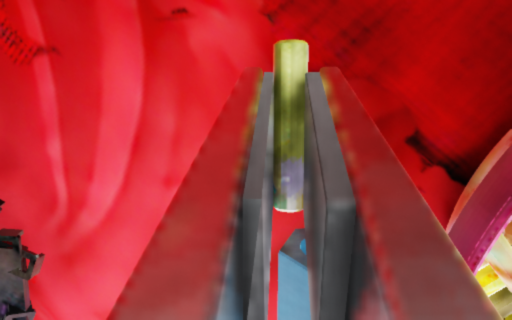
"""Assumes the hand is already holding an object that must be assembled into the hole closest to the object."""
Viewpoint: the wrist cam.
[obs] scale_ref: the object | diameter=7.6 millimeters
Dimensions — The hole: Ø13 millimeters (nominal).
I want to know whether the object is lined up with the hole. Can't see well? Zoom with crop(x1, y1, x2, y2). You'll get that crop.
crop(190, 80, 420, 310)
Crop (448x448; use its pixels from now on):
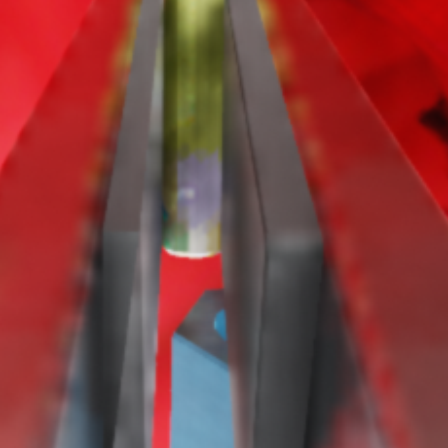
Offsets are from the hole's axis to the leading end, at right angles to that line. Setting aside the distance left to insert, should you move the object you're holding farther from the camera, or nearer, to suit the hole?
Nearer
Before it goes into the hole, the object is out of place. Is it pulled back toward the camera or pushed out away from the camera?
Pushed out
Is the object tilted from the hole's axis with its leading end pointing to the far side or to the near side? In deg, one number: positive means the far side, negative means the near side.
-9.2
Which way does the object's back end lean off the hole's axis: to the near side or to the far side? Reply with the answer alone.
Far side
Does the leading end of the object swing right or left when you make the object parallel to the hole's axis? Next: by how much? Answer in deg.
1.4 deg left
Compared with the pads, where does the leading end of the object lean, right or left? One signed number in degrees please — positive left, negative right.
0.0
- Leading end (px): (193, 250)
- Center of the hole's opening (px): (273, 325)
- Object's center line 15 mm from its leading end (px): (194, 123)
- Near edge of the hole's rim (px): (275, 356)
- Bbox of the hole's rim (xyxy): [215, 298, 333, 356]
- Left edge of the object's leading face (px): (161, 249)
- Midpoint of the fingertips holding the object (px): (194, 100)
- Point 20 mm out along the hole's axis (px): (283, 151)
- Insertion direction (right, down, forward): [0.00, 0.96, 0.29]
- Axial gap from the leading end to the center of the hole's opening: 5.5 mm
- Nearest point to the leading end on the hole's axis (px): (275, 279)
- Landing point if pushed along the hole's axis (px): (192, 293)
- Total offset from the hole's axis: 11.3 mm
